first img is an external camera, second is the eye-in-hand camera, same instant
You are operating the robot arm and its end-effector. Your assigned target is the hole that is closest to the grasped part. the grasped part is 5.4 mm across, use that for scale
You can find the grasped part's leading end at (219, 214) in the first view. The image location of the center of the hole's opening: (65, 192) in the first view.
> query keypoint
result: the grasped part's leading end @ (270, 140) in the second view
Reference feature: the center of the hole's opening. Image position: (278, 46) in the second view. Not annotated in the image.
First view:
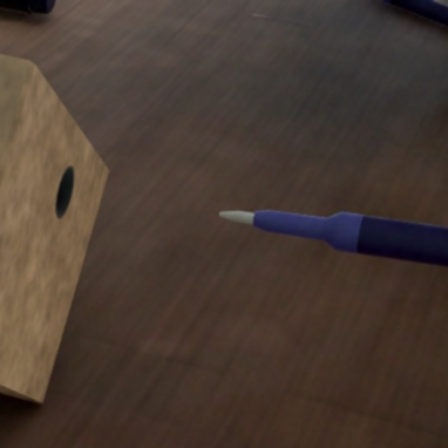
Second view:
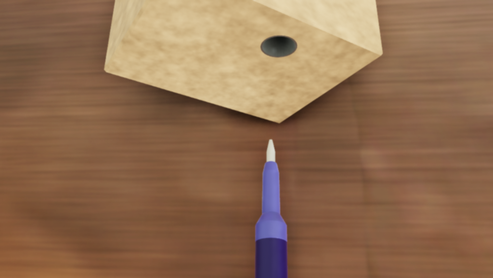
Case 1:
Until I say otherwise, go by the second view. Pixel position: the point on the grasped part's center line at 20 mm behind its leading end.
(271, 242)

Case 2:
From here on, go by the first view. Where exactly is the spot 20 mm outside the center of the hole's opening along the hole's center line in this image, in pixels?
(195, 223)

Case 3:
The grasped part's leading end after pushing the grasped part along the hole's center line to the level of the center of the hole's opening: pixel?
(62, 176)

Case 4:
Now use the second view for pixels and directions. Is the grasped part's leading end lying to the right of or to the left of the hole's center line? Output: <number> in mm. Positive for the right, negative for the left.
-2.0

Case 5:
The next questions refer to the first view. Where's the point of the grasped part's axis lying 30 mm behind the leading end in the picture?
(434, 245)

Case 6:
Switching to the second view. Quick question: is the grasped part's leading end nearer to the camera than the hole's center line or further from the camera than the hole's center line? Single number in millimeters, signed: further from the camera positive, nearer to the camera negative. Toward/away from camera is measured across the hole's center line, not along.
-3.2

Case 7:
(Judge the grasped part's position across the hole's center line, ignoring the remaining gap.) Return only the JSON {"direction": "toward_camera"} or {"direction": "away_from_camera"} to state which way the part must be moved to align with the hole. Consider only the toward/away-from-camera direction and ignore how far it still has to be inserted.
{"direction": "away_from_camera"}

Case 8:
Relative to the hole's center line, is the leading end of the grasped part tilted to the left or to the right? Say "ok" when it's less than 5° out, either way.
ok

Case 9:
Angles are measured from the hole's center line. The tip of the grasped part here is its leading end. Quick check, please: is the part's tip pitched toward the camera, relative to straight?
No

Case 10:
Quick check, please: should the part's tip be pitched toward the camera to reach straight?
Yes

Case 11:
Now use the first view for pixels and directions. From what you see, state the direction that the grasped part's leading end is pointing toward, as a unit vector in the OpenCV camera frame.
[-0.95, -0.17, 0.26]

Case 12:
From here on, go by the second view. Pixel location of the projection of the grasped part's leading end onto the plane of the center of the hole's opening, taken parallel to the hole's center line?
(269, 37)

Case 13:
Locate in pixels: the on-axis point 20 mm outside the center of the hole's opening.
(280, 129)

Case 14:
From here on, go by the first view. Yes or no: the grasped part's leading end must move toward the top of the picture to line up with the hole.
no

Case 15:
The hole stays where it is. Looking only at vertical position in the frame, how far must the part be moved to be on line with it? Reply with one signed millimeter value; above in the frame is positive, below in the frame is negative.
-2.1 mm
